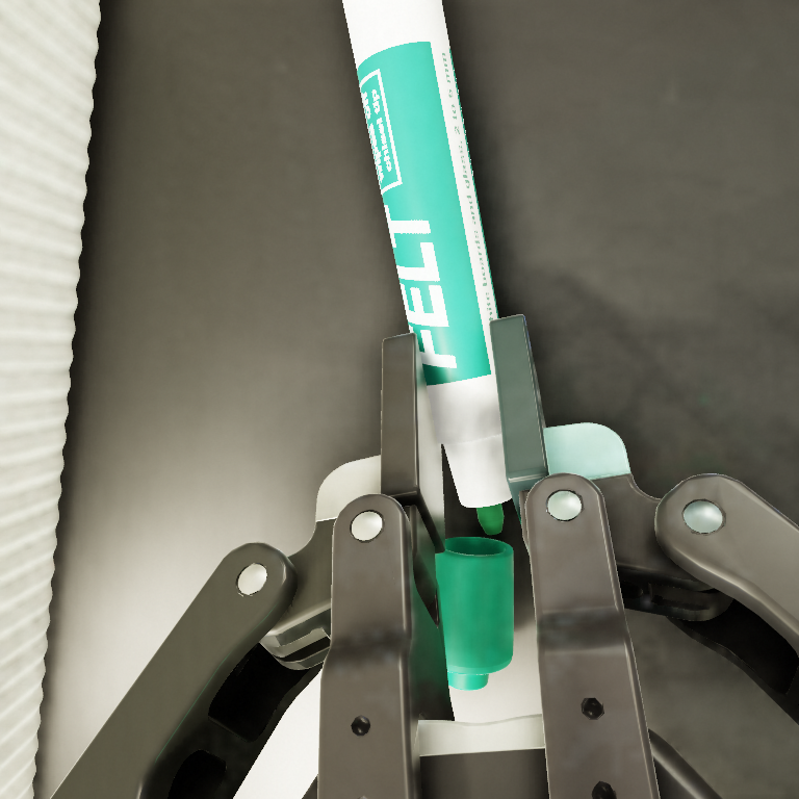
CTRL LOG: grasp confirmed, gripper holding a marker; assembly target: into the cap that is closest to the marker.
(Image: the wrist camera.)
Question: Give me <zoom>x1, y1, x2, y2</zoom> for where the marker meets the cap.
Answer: <zoom>340, 340, 600, 600</zoom>
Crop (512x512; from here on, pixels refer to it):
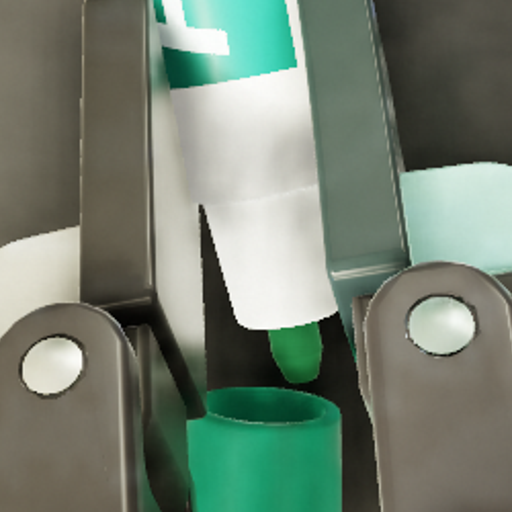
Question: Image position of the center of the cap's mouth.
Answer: (264,405)
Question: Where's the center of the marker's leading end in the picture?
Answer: (302,379)
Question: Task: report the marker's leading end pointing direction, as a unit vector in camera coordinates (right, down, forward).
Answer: [0.20, 0.98, 0.09]
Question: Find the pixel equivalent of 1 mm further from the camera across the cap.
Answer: 2.5
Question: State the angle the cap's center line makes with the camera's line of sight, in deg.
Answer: 75°
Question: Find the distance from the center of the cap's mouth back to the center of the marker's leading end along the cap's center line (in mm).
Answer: 3 mm
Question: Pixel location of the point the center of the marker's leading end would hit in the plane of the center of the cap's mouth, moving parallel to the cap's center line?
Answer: (301,412)
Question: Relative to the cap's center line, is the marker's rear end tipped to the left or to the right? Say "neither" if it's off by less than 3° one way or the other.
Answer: Left
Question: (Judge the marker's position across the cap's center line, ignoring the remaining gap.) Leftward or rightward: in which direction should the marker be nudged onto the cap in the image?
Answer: Leftward
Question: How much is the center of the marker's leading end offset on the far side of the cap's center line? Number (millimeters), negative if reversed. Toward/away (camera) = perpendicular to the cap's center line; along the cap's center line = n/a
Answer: -2
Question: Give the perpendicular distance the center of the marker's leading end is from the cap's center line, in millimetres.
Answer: 4 mm
